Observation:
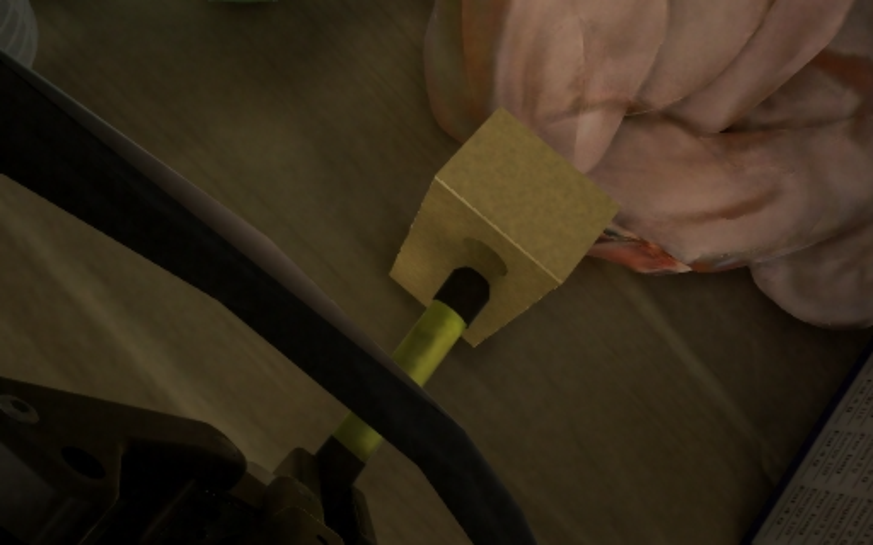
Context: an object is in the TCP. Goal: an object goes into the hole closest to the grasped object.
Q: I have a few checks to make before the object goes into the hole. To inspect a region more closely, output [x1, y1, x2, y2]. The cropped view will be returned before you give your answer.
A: [370, 200, 570, 400]
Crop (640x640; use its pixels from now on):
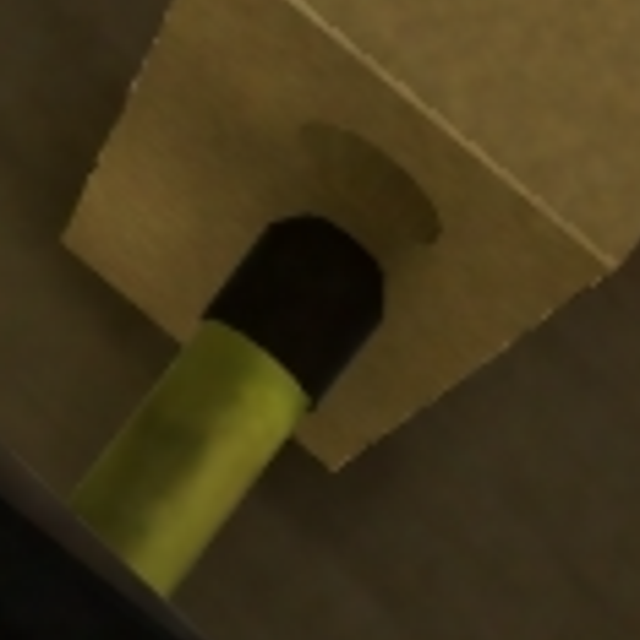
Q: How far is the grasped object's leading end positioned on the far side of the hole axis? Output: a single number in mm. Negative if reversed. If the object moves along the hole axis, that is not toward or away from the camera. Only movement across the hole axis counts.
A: 7
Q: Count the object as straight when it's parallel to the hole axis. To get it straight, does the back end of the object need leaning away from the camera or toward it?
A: Toward the camera
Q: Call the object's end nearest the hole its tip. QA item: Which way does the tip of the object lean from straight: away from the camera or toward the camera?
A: The tip leans 5° toward the camera.
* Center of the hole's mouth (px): (370, 181)
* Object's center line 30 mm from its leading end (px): (131, 500)
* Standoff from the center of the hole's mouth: 3 mm
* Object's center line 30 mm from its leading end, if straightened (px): (136, 496)
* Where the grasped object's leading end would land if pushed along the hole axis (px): (367, 221)
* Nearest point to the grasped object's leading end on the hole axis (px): (348, 207)
